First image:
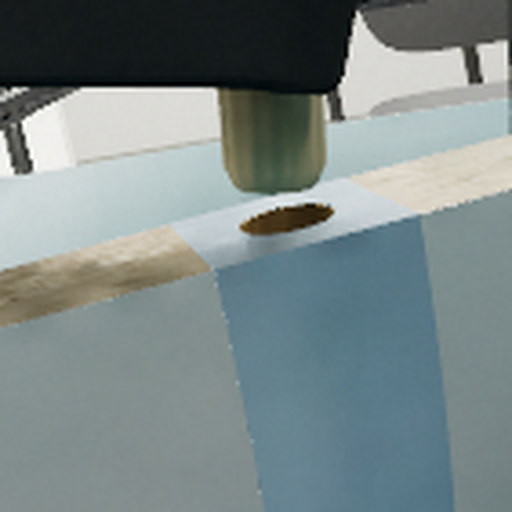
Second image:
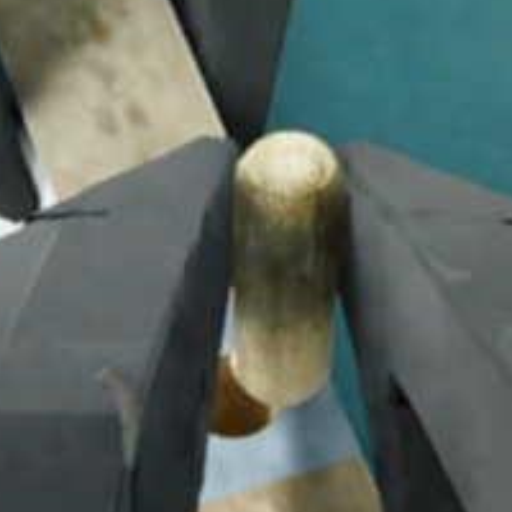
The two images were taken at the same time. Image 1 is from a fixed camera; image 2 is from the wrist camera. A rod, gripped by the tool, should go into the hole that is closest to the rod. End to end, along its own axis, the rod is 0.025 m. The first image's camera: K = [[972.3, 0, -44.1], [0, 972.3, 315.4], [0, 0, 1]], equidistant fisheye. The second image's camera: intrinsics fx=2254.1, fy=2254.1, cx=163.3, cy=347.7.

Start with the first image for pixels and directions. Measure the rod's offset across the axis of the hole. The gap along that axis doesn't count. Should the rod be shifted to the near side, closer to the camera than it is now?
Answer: No

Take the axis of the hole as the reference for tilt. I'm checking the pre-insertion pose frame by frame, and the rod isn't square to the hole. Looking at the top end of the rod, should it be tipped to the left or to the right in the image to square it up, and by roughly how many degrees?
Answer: To the left, about 8°
